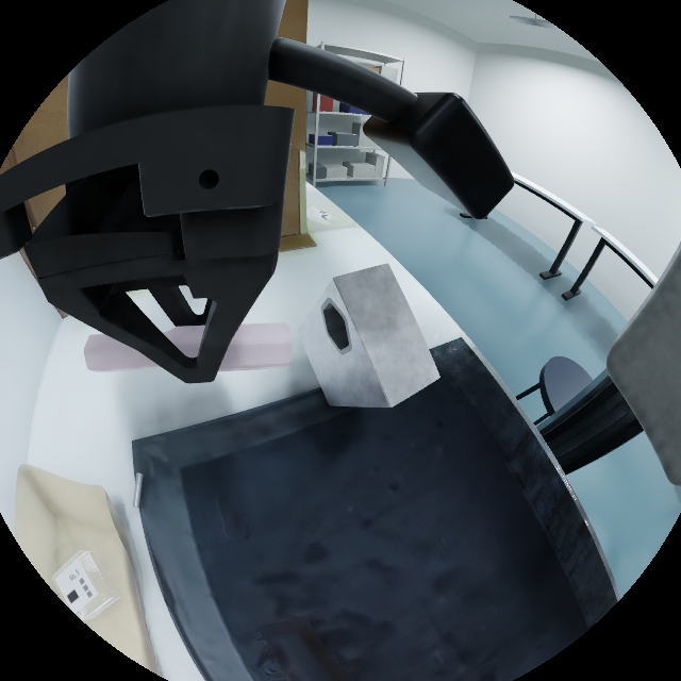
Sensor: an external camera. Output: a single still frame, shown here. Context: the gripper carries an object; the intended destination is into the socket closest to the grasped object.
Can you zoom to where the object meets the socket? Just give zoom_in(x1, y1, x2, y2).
zoom_in(90, 180, 390, 480)
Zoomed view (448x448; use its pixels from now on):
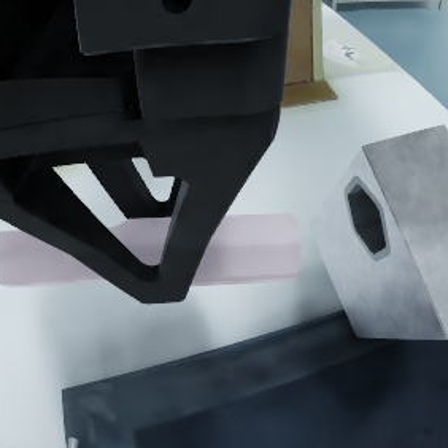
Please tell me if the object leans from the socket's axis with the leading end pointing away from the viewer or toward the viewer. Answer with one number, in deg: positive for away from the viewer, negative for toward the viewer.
-2.4
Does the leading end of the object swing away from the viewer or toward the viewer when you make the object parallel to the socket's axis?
away
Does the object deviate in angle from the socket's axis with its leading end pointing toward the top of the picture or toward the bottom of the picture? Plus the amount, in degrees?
18.2° down
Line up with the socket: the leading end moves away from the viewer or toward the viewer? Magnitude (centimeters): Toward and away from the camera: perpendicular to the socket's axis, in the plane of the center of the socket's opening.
0.06 cm away
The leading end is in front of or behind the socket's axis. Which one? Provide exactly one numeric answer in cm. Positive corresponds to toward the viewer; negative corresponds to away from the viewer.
0.06
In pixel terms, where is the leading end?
(296,247)
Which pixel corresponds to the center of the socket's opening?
(365,219)
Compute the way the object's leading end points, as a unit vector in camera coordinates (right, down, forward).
[0.94, -0.04, 0.35]
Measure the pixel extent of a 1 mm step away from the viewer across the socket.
1.1
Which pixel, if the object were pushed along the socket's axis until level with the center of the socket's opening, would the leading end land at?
(366,220)
